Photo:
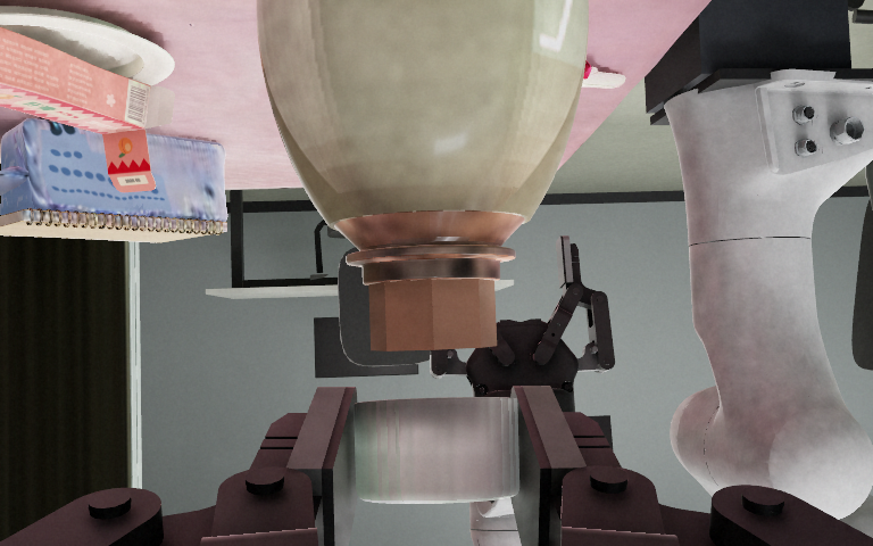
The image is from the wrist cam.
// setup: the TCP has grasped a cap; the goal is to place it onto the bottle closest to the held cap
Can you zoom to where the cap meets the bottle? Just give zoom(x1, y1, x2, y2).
zoom(240, 246, 540, 546)
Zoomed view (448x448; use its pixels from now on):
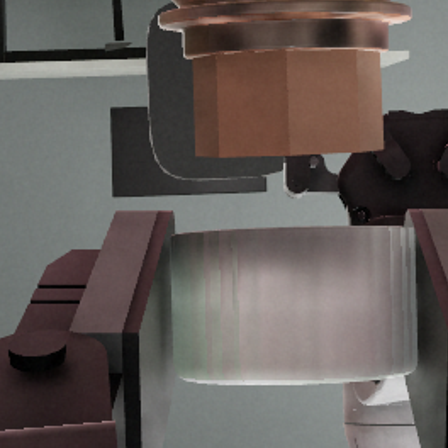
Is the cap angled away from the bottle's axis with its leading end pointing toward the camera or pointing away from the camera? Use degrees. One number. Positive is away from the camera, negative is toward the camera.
7.3
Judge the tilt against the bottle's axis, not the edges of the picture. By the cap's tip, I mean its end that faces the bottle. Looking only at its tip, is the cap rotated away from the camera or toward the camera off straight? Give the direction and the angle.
Away from the camera, 7.3°
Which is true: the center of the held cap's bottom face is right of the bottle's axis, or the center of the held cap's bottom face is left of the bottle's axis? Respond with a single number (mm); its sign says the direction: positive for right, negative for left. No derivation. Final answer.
0.0
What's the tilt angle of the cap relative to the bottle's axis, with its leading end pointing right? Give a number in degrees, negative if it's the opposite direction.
0.3
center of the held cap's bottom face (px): (293, 232)
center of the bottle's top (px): (290, 153)
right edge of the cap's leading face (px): (416, 228)
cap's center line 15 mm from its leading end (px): (296, 363)
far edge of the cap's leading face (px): (293, 236)
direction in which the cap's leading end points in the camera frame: [-0.03, -0.98, 0.19]
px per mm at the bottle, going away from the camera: 0.2
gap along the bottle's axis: 8.9 mm
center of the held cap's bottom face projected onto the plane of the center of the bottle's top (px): (290, 155)
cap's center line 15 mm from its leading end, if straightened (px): (297, 361)
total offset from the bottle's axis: 10.4 mm
